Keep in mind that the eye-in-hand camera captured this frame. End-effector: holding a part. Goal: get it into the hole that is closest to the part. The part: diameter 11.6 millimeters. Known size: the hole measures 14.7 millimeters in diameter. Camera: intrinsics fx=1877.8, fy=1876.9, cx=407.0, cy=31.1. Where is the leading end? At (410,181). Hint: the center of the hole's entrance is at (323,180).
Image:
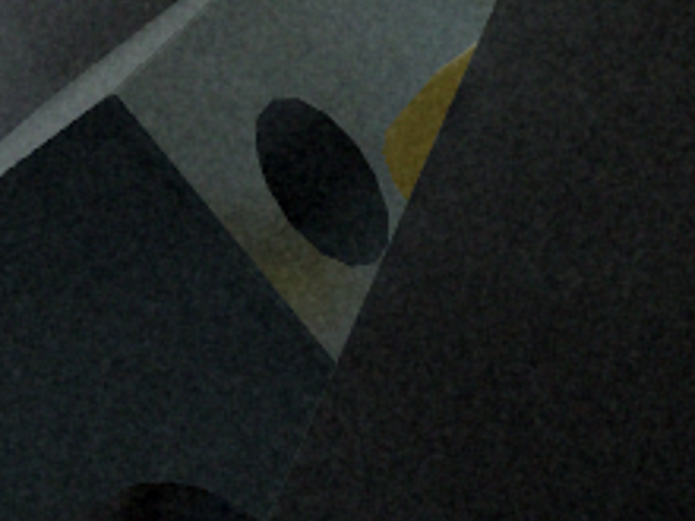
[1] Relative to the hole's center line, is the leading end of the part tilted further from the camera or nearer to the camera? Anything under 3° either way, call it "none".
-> Further
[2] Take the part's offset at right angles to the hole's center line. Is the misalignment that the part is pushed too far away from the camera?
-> Yes
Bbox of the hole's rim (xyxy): [255, 98, 388, 265]
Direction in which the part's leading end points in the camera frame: [-0.67, 0.49, 0.55]
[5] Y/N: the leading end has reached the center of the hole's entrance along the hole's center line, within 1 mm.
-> No
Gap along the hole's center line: 4.2 mm
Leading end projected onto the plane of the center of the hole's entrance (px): (371,206)
